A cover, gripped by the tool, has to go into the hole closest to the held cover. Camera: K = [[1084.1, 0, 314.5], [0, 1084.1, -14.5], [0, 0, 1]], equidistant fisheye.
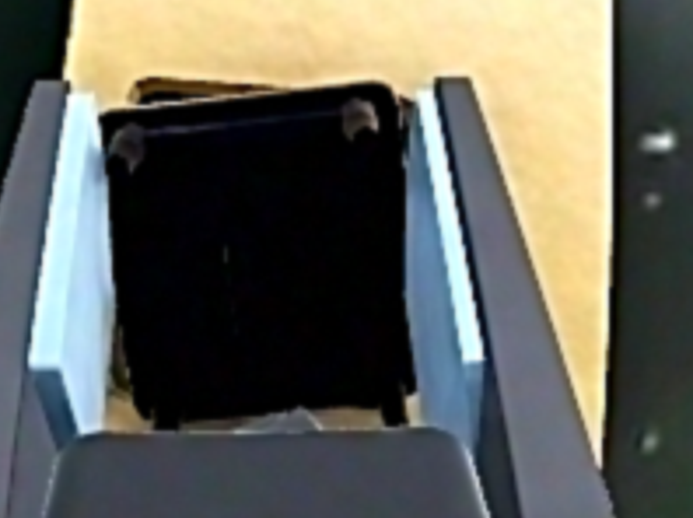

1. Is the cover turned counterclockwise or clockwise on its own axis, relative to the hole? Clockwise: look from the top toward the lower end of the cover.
counterclockwise
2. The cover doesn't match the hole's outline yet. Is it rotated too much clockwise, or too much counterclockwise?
It's rotated too much counterclockwise.
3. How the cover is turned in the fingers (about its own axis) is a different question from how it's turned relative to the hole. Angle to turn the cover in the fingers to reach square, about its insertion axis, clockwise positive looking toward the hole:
+6°
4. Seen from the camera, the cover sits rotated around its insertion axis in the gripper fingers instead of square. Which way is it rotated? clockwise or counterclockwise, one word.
counterclockwise
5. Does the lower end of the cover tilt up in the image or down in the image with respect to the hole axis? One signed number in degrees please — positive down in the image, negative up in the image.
-21
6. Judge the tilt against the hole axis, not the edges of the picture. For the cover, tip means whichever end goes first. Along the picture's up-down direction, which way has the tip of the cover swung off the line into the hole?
Upward
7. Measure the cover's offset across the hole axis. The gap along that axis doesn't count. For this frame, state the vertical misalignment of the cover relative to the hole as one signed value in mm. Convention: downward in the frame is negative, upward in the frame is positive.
-1.8 mm
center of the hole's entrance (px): (262, 247)
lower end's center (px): (260, 257)
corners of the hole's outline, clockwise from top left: (128, 73), (420, 96), (403, 420), (99, 398)
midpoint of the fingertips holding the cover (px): (253, 171)
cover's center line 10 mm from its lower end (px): (260, 282)
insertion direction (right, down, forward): [-0.06, 0.29, 0.96]
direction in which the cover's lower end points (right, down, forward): [-0.04, -0.07, 1.00]
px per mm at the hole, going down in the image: 7.0
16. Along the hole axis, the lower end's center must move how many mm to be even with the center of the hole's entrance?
Unclear from nearly end-on: roughly 1 to 17 mm. A side view would settle it.
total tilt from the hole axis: 21 degrees
